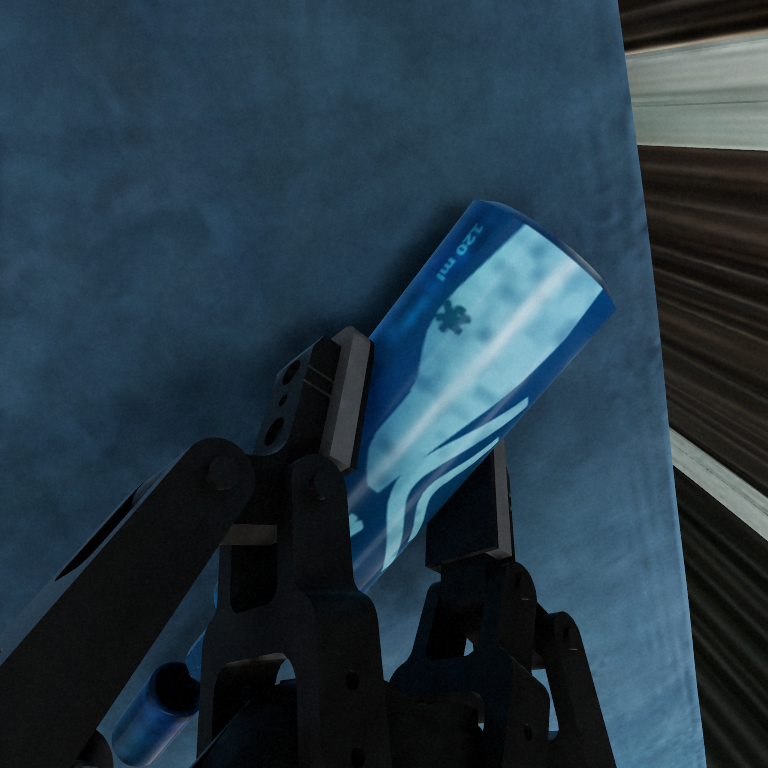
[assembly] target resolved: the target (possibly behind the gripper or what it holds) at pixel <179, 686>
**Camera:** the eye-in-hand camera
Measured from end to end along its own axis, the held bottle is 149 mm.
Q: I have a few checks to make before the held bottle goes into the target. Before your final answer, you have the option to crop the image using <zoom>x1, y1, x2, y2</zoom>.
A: <zoom>120, 608, 280, 768</zoom>
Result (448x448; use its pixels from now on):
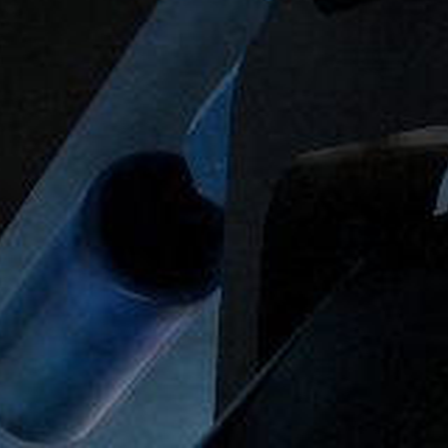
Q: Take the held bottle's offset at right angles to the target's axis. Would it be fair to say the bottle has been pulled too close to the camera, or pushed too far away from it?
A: pulled
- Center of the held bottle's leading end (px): (241, 158)
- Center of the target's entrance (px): (166, 220)
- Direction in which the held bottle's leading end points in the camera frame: [-0.61, 0.77, 0.20]
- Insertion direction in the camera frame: [-0.60, 0.77, 0.21]
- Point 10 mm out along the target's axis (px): (214, 158)
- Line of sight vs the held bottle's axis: 46 degrees
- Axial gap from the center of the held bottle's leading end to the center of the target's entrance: 14.0 mm
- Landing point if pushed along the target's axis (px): (171, 245)
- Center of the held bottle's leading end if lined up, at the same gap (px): (234, 133)
